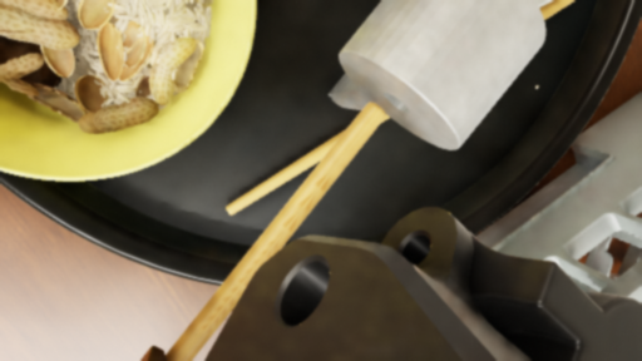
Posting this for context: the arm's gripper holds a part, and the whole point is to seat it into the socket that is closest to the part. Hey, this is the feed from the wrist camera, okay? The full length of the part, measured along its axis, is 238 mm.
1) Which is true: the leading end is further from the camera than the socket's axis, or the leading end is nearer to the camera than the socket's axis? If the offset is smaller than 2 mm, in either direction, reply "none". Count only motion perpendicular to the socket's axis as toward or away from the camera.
Nearer

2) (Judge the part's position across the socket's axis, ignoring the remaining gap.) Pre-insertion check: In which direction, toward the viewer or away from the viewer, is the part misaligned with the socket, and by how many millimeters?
Toward the viewer, 4.1 mm

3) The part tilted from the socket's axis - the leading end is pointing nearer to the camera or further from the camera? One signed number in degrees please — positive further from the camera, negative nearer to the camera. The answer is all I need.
0.6

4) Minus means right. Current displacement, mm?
3.6 mm

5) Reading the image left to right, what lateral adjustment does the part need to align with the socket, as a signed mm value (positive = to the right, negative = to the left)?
+3.6 mm

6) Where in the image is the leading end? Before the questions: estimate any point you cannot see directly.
(378, 107)

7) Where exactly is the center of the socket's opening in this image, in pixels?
(396, 103)

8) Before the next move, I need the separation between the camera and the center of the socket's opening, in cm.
15.3 cm

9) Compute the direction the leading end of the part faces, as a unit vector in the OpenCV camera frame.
[0.62, -0.78, 0.01]

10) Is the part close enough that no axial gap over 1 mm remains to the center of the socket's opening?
No

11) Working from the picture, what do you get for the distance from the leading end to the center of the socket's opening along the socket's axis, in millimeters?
5.6 mm
